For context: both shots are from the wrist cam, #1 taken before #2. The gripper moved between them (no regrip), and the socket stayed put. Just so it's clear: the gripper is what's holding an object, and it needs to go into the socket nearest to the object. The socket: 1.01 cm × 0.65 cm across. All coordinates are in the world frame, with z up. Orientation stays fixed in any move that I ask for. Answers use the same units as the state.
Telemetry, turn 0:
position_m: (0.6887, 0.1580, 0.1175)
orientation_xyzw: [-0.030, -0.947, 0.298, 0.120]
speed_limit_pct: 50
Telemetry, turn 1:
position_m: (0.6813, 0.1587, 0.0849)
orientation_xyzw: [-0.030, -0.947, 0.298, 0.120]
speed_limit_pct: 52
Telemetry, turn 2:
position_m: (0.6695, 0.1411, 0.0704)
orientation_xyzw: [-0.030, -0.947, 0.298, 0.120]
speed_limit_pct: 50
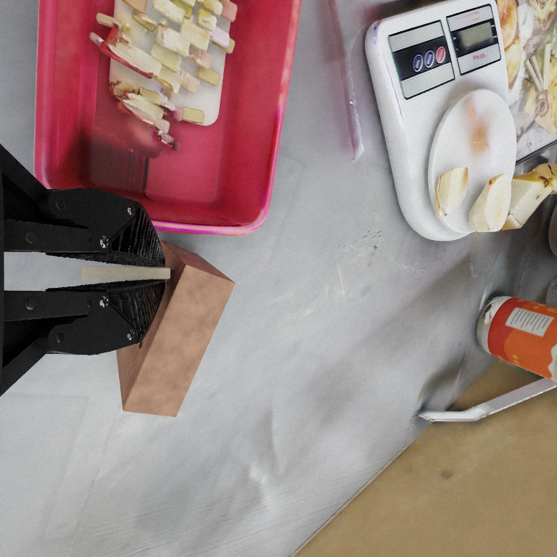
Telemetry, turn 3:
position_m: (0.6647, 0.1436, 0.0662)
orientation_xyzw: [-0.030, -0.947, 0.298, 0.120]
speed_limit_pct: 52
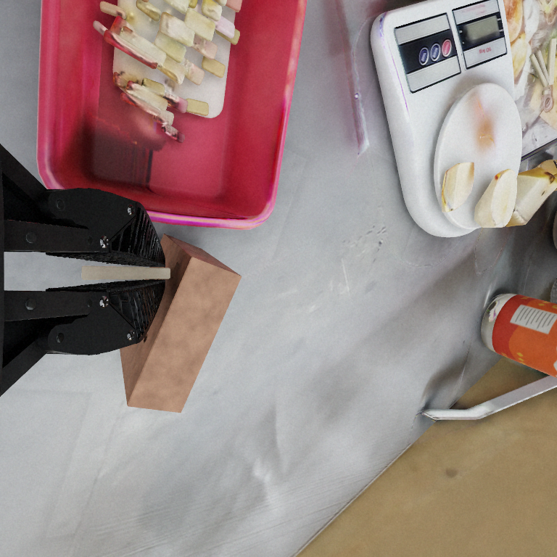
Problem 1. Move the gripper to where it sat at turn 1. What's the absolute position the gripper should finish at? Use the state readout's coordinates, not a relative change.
(0.6813, 0.1587, 0.0849)
